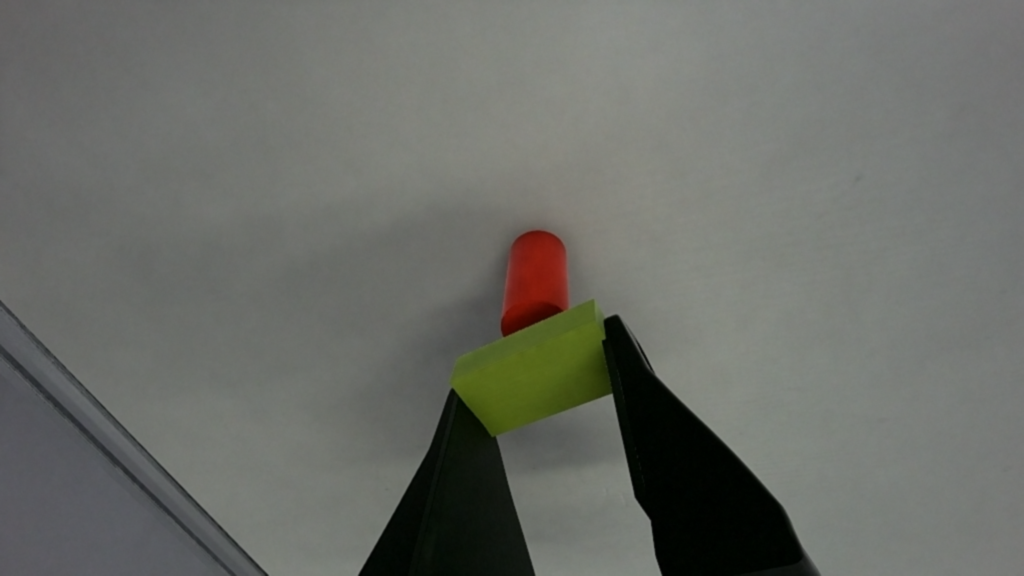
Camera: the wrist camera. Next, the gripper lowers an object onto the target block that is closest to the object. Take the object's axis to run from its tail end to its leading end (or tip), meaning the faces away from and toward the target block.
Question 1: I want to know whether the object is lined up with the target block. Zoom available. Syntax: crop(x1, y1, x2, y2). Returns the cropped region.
crop(400, 190, 660, 450)
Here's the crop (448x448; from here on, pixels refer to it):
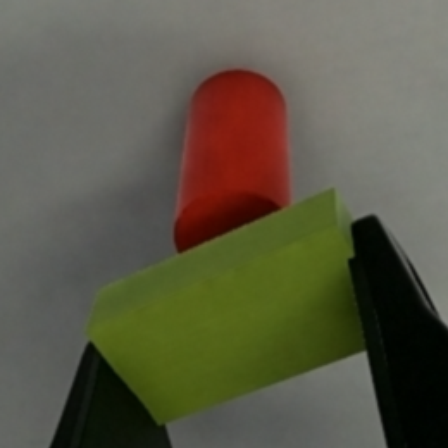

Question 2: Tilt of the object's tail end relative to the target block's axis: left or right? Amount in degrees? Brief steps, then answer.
Leading end at [244, 290]
10 mm back along its center line: [240, 324]
If it were straight, that would be at [243, 328]
The difference has a component of 3.1 px left
At about 5.6 px/mm, that's 3.1 / 5.6 = 0.6 mm
Its tail end leans asin(0.6 / 10) = 3° that way, so its leading end points right
Final answer: 3° left

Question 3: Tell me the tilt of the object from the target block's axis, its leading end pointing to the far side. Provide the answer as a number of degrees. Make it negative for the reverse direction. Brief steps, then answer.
If it were straight, the object would be seen about 42° from end-on
It's seen about 37° from end-on
Its tail end leans 42 - 37 = 5° to the near side, so its leading end points to the far side
Final answer: 5

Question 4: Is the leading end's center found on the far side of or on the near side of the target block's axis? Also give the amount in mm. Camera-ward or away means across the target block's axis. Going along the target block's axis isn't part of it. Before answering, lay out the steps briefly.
Leading end at [244, 290], target block at [233, 239]
Gap along the axis ≈ 15.8 mm
Pushed straight on, it lands at [245, 238]
Its miss has a component of 1.6 px to the near side
Scale that way ≈ 3.85 px/mm
Offset = 1.6 / 3.85 = 0.4 mm
Final answer: 0.4 mm to the near side

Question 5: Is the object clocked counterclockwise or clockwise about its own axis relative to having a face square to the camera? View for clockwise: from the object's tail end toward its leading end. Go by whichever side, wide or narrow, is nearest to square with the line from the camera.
Counterclockwise
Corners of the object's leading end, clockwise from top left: [98, 288], [334, 185], [396, 292], [166, 380]
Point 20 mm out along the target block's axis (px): [231, 307]
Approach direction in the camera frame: [0.06, -0.56, 0.83]
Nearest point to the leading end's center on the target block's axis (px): [231, 291]
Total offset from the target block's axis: 2.4 mm
